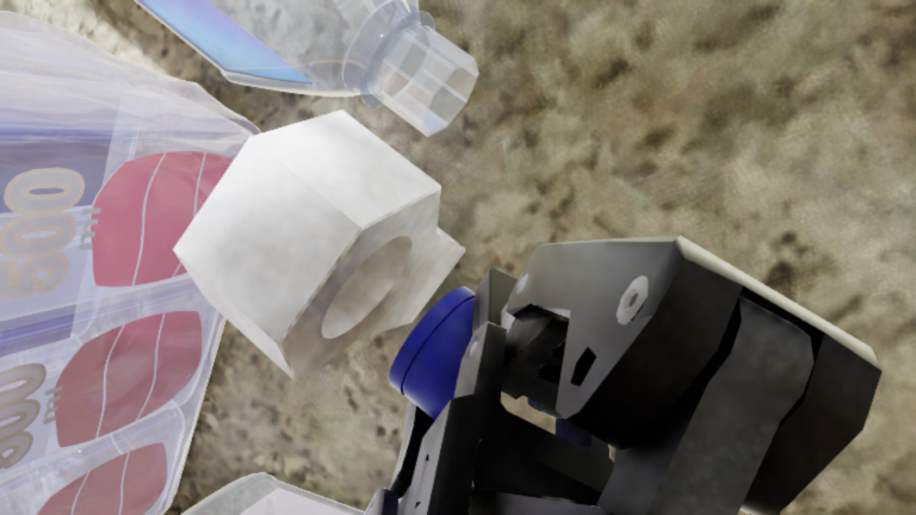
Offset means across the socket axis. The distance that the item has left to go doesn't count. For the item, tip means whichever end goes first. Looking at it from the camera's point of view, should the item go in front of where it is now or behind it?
front

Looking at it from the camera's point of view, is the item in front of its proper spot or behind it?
behind

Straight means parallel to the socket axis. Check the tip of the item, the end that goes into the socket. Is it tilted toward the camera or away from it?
Away from it

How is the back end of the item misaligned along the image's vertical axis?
Tilted up
